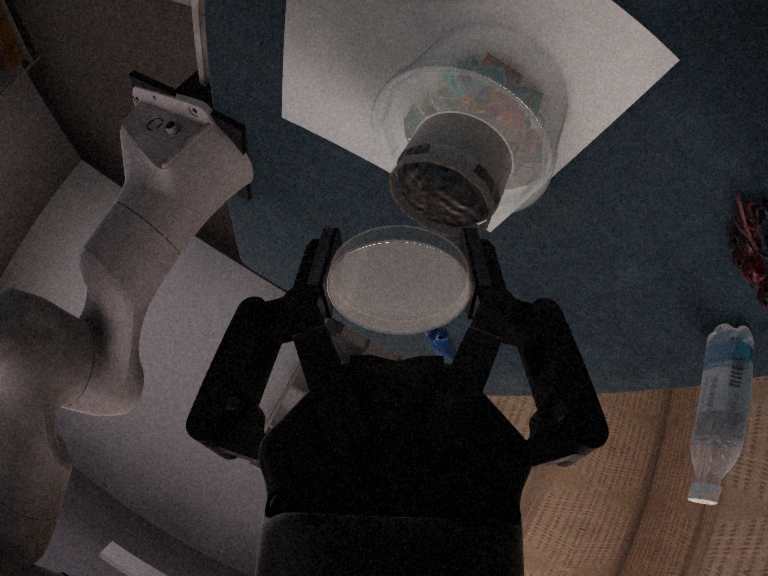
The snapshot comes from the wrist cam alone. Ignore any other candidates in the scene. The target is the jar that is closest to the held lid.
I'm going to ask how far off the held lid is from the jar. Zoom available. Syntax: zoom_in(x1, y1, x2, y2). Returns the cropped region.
zoom_in(310, 90, 560, 340)
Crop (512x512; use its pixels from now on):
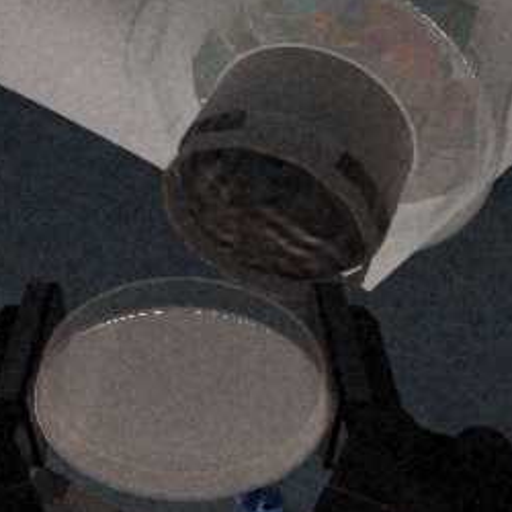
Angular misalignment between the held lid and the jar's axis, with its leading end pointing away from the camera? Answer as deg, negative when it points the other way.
22
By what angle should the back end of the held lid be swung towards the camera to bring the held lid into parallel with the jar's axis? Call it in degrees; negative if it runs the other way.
-22
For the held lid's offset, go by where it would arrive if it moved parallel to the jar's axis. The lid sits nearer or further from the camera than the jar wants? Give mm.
Further, 2 mm.
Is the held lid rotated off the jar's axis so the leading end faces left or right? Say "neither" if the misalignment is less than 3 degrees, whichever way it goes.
Left
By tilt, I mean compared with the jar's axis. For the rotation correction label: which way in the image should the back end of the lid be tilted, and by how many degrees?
Left, 19°
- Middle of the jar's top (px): (263, 228)
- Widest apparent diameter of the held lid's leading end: 287 px
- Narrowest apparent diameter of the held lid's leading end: 197 px
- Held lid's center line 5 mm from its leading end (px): (182, 408)
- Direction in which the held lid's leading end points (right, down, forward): [0.05, -0.75, 0.66]
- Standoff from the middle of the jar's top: 44 mm
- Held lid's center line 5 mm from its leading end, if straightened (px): (172, 409)
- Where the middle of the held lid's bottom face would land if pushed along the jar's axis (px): (263, 235)
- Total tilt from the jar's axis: 29 degrees
